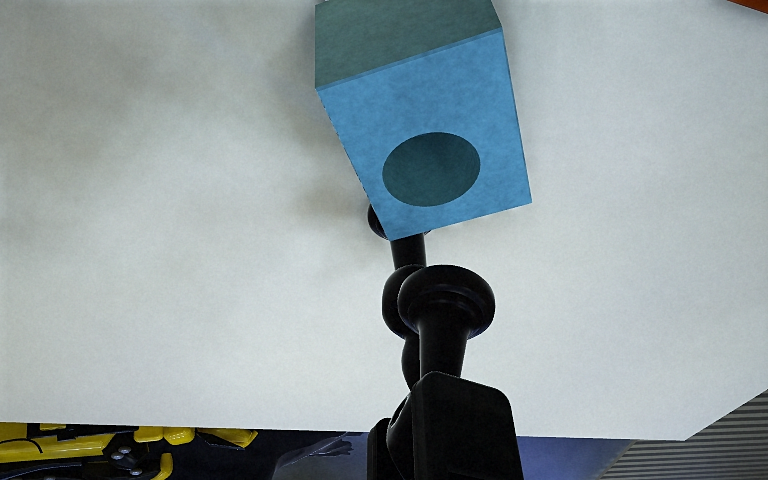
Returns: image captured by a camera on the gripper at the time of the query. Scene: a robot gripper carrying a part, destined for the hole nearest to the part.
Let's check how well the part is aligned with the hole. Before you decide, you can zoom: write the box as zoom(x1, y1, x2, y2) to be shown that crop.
zoom(200, 20, 610, 430)
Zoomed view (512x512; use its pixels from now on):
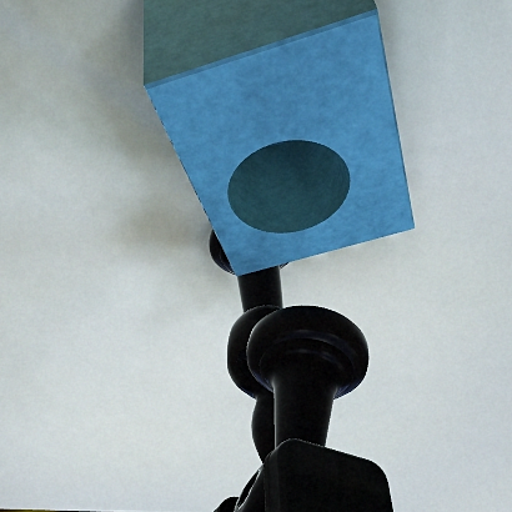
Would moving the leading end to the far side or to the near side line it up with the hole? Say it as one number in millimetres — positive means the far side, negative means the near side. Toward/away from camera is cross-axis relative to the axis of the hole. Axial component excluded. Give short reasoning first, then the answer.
Leading end at (308, 345), hole at (288, 189)
Gap along the axis ≈ 31.6 mm
Pushed straight in, it lands at (288, 242)
Its miss has a component of 51.3 px to the far side
Scale that way ≈ 2.98 px/mm
Offset = 51.3 / 2.98 = 17.2 mm
=> -17.2
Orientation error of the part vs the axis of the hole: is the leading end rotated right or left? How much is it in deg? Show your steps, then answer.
Leading end at (308, 345)
20 mm back along its center line: (301, 420)
If it were straight, that would be at (322, 426)
The difference has a component of 19.3 px left
At about 5.03 px/mm, that's 19.3 / 5.03 = 3.8 mm
Its back end leans asin(3.8 / 20) = 11° that way, so its leading end points right
=> 11° right
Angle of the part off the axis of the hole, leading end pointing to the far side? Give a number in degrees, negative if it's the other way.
9
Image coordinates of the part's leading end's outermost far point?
(313, 383)
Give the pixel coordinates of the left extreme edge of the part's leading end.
(250, 347)
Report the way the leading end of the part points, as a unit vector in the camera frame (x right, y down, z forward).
[0.14, -0.67, 0.73]
